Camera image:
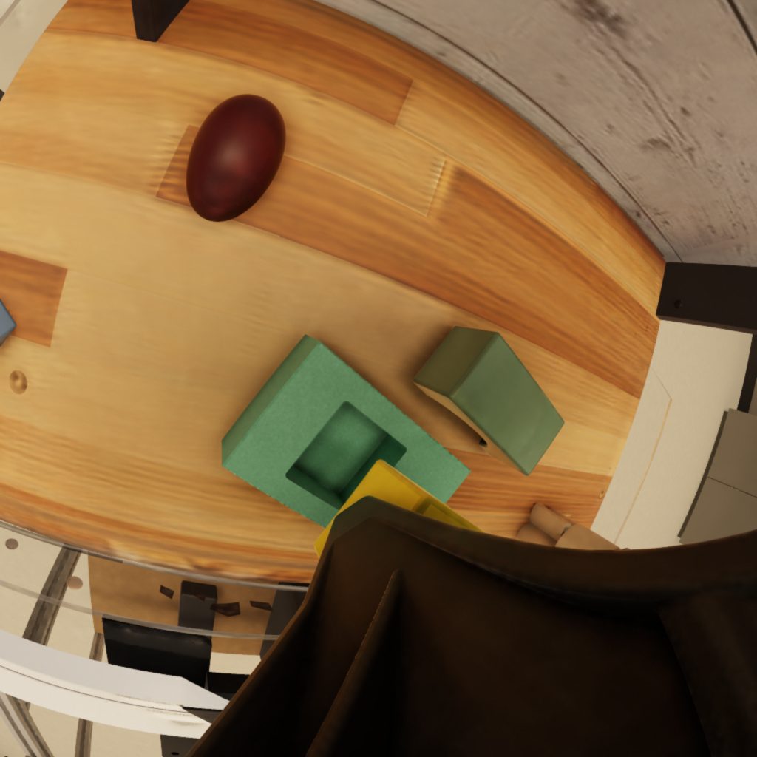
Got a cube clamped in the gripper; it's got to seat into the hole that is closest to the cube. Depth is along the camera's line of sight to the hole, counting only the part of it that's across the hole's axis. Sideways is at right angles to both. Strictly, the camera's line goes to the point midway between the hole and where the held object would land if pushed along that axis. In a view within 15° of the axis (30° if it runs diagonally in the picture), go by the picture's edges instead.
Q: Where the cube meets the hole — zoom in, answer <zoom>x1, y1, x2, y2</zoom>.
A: <zoom>220, 330, 550, 660</zoom>
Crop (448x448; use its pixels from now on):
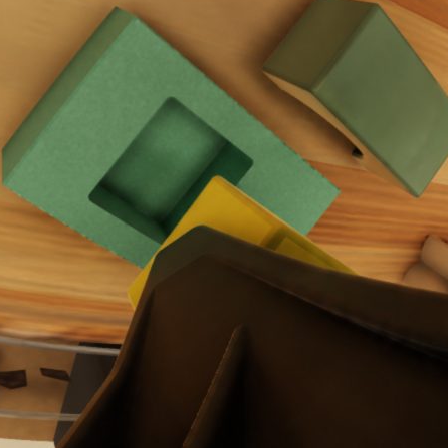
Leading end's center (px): [221, 265]
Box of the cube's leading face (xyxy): [122, 171, 309, 344]
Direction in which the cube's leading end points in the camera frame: [-0.34, -0.07, 0.94]
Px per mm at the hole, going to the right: 4.0
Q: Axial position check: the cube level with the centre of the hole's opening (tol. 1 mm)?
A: No
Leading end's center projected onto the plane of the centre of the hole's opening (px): [176, 204]
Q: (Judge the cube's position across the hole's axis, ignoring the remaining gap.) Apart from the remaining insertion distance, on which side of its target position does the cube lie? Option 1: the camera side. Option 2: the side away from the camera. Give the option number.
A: 2
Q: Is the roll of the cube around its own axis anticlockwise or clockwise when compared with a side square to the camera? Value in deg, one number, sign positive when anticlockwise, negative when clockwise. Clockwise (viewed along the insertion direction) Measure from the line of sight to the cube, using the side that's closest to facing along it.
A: 15
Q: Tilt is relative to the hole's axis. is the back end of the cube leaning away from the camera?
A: no
